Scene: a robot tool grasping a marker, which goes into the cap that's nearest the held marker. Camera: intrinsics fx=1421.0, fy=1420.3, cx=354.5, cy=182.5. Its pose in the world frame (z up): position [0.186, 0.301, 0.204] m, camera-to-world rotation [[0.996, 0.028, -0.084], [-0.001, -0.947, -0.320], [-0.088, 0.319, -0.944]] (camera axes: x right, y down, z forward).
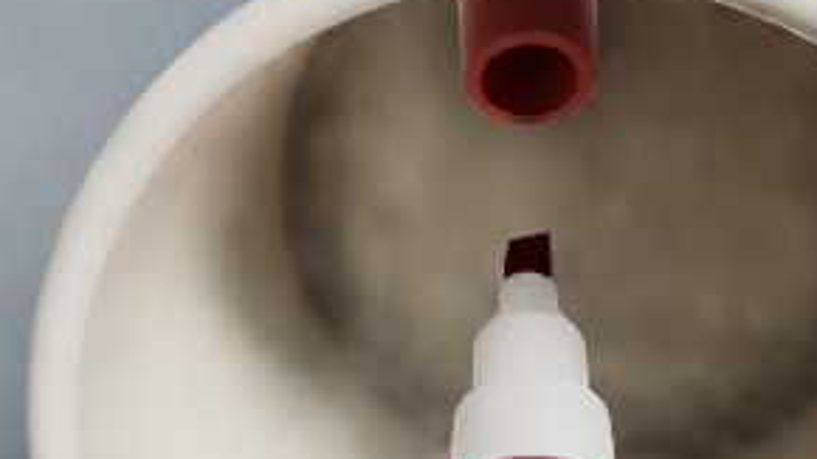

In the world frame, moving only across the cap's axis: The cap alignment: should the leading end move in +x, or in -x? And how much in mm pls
0 mm
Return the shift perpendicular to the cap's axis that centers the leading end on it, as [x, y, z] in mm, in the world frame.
[0.4, 1.6, 0.9]
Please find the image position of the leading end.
(531, 240)
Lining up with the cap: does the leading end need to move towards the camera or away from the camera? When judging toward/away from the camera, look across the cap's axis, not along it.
Towards
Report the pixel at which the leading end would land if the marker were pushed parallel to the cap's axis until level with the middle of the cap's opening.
(526, 91)
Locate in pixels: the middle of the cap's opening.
(529, 81)
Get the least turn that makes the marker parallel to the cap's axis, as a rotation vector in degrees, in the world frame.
[2, 0, 0]
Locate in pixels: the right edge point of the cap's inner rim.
(580, 78)
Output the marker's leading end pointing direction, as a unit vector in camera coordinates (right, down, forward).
[0.06, -0.72, 0.70]
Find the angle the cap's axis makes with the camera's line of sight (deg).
44 deg
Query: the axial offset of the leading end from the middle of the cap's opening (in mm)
24 mm
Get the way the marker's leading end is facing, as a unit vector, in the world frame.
[-0.01, 0.46, -0.89]
